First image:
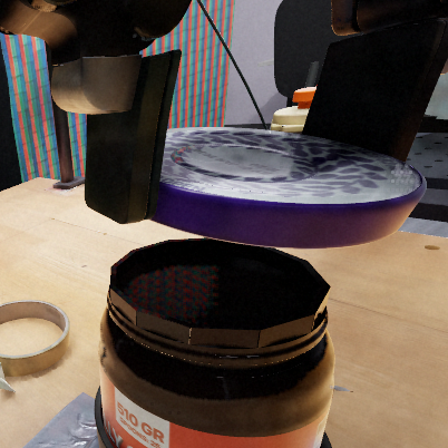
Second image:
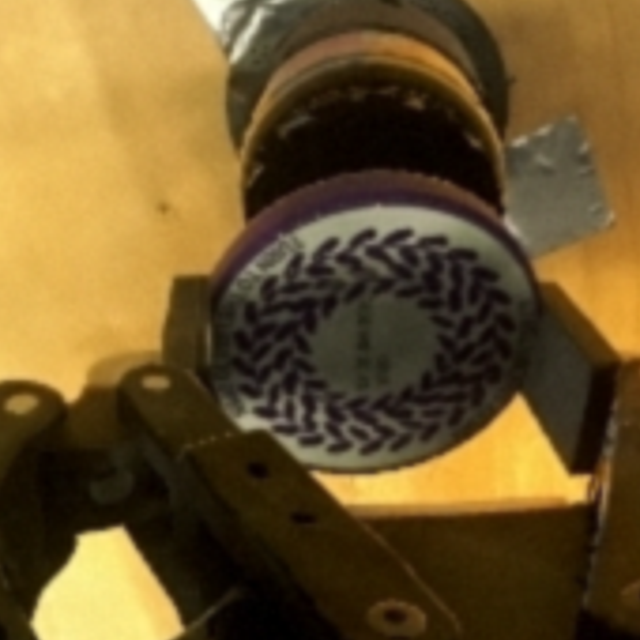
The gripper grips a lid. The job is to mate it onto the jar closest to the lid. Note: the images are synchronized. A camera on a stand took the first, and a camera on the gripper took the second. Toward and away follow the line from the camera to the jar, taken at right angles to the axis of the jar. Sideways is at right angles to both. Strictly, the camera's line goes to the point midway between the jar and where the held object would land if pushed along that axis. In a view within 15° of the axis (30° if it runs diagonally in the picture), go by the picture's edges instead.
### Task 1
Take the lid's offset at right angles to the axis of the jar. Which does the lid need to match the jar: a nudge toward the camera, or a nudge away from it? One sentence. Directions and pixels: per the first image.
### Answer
It needs a nudge away from the camera.
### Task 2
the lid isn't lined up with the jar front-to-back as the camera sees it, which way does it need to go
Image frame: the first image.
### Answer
back, away from the camera
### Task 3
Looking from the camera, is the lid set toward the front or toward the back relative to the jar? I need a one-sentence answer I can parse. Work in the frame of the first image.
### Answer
It is set toward the front.
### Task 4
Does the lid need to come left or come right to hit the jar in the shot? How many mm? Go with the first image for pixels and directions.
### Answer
Left, 4.3 mm
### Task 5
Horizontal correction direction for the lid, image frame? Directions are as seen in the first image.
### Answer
left
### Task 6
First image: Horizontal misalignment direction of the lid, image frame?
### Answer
right
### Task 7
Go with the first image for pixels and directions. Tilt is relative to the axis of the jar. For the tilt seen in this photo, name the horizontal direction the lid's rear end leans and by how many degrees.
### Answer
Right, 12°
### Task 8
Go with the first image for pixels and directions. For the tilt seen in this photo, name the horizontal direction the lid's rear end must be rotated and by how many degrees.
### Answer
Left, 12°
